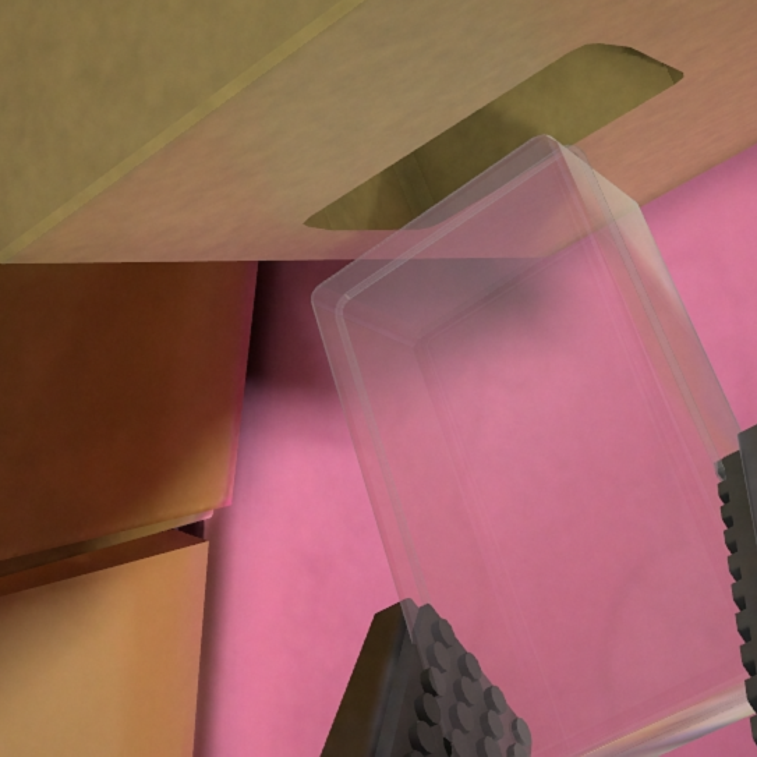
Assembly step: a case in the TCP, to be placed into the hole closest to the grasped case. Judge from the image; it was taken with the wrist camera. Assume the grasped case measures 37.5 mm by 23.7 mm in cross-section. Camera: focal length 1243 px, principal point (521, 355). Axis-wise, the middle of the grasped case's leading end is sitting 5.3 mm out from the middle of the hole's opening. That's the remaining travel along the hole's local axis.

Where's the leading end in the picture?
(471, 236)

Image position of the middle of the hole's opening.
(497, 149)

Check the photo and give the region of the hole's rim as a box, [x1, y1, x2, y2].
[290, 35, 695, 232]

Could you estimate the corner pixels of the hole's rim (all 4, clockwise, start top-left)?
(290, 229), (594, 35), (695, 72), (425, 232)

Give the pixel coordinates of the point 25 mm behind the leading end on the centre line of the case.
(537, 412)

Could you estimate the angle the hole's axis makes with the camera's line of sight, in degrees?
73

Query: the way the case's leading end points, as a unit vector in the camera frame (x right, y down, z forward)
[-0.32, -0.84, 0.44]

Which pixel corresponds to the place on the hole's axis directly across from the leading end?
(515, 190)

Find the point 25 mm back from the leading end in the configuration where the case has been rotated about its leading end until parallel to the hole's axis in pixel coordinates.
(551, 425)

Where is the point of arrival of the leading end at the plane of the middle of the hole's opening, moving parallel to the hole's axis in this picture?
(454, 197)

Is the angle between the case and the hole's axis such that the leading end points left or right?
right

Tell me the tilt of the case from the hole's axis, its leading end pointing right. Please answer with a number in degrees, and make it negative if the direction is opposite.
2

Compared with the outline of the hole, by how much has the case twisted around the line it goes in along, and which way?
Clockwise, 5°.

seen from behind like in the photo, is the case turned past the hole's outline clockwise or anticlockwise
clockwise

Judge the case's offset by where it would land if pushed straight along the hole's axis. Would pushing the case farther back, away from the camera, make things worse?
Yes

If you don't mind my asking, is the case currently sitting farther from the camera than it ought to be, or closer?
farther

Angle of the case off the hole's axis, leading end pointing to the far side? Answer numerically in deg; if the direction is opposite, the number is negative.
19

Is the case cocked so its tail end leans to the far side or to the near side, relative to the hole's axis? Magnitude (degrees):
19° to the near side

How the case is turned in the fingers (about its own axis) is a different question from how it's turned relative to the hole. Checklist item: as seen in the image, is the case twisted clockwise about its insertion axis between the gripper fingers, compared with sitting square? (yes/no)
No

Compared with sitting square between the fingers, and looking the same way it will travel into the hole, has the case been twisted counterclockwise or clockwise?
counterclockwise

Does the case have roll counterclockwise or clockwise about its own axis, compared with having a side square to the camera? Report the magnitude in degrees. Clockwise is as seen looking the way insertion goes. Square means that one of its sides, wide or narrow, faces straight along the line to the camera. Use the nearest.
24° counterclockwise
